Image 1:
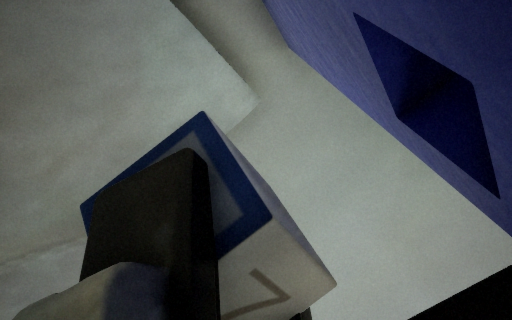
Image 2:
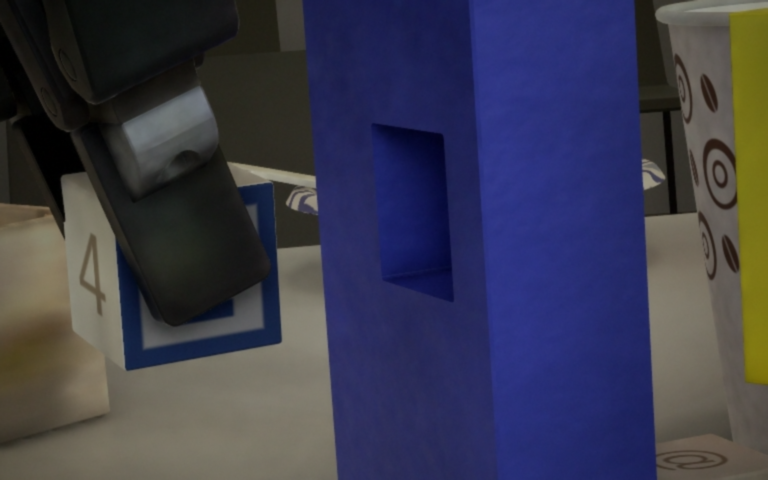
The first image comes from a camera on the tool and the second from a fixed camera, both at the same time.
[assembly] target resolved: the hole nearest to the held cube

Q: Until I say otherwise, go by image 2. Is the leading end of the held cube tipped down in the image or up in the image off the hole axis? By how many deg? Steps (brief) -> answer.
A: Leading end at [246, 246]
30 mm back along its center line: [91, 271]
If it were straight, that would be at [90, 268]
The difference has a component of 2.6 px down in the image
At about 5.6 px/mm, that's 2.6 / 5.6 = 0.5 mm
Its back end leans asin(0.5 / 30) = 1° that way, so its leading end points up in the image
Answer: Up, 1°

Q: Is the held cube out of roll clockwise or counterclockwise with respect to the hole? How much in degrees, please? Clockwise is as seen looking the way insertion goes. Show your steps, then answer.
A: Across its leading end, its midline runs from [241, 166] to [251, 324]
Matched to the hole, that would run from [239, 166] to [254, 326]
So it's rolled about 5° clockwise
Answer: Clockwise, 5°

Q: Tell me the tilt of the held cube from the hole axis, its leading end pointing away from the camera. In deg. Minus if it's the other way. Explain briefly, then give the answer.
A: If it were straight, the held cube would be seen about 70° from end-on
It's seen about 69° from end-on
Its back end leans 70 - 69 = 1° toward the camera, so its leading end points away from the camera
Answer: +1

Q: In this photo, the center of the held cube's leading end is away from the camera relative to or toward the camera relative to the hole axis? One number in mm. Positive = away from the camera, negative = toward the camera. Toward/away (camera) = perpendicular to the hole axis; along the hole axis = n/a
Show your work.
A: Image 2: leading end at [246, 246], hole at [411, 210]
Image 1: leading end at [271, 197], hole at [425, 104]
Let g be the gap along the axis, d the offset away from image 2's camera, and s the offset downward in image 2
s ≈ 2.5 mm
In image 2 it looks 31.1 mm out along the axis: 0.91 g + 0.43 d = 31.1
In image 1 it looks -3.5 mm across the axis (down is positive): -0.77 d - 0.63 s = -3.5
Solving: g = 33.0 mm, d = 2.5 mm
Answer: +2.5

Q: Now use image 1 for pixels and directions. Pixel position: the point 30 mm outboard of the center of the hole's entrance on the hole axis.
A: [296, 202]

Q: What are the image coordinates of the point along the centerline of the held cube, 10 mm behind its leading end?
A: [229, 229]

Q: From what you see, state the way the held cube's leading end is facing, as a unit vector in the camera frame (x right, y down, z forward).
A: [0.79, -0.61, -0.04]

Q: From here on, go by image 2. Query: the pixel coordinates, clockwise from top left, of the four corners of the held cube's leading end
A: [211, 153], [274, 181], [283, 344], [221, 306]

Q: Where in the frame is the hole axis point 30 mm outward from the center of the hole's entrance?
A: [265, 230]

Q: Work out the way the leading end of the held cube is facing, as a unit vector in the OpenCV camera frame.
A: [0.89, -0.14, 0.42]

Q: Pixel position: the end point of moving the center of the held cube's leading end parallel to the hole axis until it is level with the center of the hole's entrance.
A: [407, 224]

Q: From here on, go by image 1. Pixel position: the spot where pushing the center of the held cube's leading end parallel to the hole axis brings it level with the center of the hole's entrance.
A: [412, 90]

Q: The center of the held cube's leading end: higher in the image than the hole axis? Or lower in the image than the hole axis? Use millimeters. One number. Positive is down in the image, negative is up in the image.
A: -3.5

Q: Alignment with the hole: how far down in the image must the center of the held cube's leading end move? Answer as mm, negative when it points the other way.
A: +3.5
